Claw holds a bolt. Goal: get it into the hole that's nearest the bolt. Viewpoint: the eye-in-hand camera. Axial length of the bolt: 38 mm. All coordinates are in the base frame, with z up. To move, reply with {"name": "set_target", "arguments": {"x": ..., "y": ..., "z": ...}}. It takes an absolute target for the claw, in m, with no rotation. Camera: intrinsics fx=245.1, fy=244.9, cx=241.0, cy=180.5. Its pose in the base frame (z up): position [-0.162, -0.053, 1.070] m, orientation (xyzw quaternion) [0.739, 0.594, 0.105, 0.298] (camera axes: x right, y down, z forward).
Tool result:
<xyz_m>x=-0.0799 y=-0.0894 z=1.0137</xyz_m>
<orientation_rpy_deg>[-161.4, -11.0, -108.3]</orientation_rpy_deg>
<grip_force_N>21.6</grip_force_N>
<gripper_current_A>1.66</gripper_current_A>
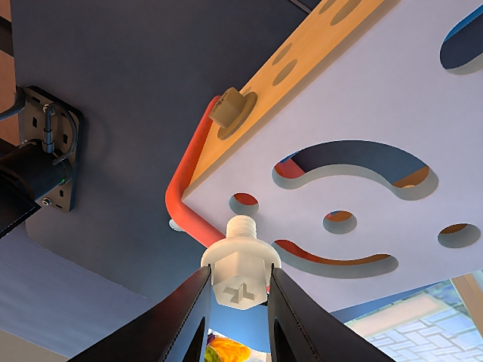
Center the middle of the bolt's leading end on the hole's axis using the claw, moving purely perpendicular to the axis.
{"name": "set_target", "arguments": {"x": -0.0868, "y": -0.0878, "z": 1.0137}}
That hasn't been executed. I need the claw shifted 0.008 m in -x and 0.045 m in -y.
{"name": "set_target", "arguments": {"x": -0.0879, "y": -0.1344, "z": 1.0137}}
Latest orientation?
[-161.4, -11.0, -108.3]
